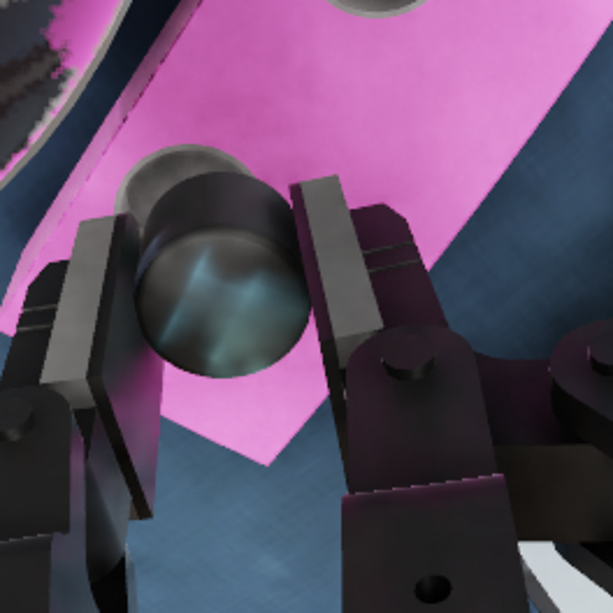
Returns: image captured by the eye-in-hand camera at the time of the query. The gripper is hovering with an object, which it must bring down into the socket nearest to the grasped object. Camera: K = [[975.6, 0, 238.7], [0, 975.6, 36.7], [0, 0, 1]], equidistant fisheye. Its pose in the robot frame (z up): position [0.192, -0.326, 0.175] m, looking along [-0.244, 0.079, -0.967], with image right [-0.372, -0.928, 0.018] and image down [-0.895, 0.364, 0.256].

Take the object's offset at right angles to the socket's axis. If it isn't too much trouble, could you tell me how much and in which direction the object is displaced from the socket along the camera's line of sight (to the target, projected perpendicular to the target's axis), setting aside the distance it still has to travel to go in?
6 mm toward the camera
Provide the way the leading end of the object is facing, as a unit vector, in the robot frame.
[-0.01, 0.00, -1.00]
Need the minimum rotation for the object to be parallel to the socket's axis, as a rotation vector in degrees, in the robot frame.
[0, 0, 0]
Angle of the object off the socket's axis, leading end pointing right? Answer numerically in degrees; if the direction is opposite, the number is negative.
0
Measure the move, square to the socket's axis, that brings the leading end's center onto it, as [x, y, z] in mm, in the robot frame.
[-3.5, 7.0, 0.0]
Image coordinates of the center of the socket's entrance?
(190, 215)
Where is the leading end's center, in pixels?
(222, 244)
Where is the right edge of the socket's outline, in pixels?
(261, 217)
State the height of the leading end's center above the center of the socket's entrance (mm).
22
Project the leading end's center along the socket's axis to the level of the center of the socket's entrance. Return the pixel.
(222, 182)
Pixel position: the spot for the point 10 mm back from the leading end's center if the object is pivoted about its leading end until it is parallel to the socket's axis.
(222, 278)
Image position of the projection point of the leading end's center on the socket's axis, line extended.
(186, 280)
